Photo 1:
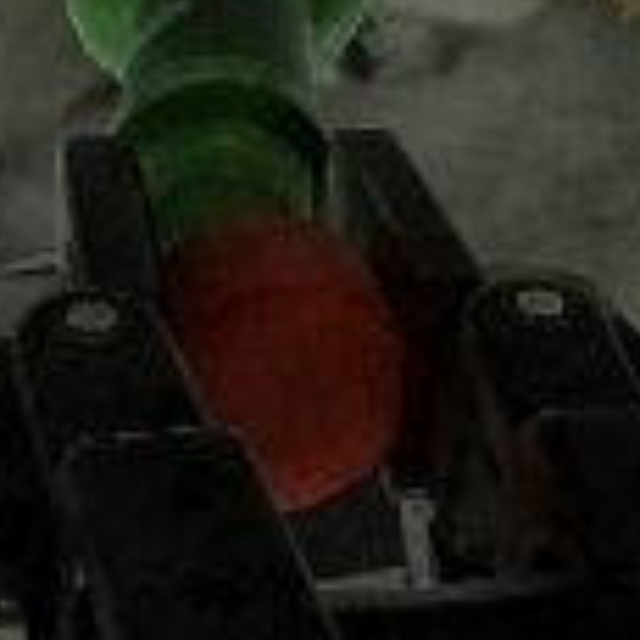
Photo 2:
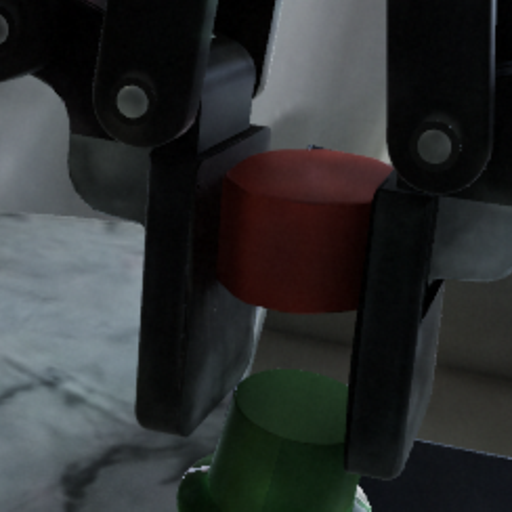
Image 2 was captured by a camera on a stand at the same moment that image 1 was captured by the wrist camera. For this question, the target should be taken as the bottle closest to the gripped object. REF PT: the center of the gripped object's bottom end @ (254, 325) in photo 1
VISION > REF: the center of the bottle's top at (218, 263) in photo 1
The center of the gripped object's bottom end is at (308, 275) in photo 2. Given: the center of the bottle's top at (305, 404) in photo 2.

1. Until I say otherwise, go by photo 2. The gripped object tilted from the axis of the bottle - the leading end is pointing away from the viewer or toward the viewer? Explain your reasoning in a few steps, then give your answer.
Leading end at (308, 275)
10 mm back along its center line: (314, 204)
If it were straight, that would be at (329, 205)
The difference has a component of 1.7 px toward the viewer
At about 2.19 px/mm, that's 1.7 / 2.19 = 0.8 mm
Its tail end leans asin(0.8 / 10) = 5° that way, so its leading end points away from the viewer
Answer: Away
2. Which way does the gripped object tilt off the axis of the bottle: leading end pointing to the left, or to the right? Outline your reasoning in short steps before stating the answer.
Leading end at (308, 275)
10 mm back along its center line: (314, 204)
If it were straight, that would be at (329, 205)
The difference has a component of 13.9 px to the left
At about 7.6 px/mm, that's 13.9 / 7.6 = 1.8 mm
Its tail end leans asin(1.8 / 10) = 10° that way, so its leading end points to the right
Answer: Right
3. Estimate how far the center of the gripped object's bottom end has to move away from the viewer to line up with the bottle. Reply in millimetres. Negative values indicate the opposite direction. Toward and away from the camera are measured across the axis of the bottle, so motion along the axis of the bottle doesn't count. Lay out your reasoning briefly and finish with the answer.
Photo 2: leading end at (308, 275), bottle at (305, 404)
Photo 1: leading end at (254, 325), bottle at (218, 263)
Let g be the gap along the axis, d the offset away from photo 2's camera, and s the offset to the right in photo 2
s ≈ -4.5 mm
In photo 2 it looks 15.6 mm out along the axis: 0.89 g + 0.46 d + 0.01 s = 15.6
In photo 1 it looks 5.8 mm out along the axis: 0.54 g + 0.83 d + 0.14 s = 5.8
Solving: g = 20.5 mm, d = -5.6 mm
Answer: 5.6
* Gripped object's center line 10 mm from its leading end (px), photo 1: (273, 378)
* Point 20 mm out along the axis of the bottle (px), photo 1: (216, 375)
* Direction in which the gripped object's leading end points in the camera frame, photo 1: [-0.02, -0.38, 0.92]
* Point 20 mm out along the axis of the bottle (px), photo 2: (343, 273)
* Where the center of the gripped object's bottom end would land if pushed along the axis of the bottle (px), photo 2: (268, 416)
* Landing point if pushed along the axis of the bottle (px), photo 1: (251, 212)
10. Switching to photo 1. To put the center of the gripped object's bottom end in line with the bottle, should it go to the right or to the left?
Left
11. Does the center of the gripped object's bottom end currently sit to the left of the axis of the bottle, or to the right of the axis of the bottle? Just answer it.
Right
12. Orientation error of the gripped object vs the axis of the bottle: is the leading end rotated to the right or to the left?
Left
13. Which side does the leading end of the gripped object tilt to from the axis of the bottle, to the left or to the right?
Left
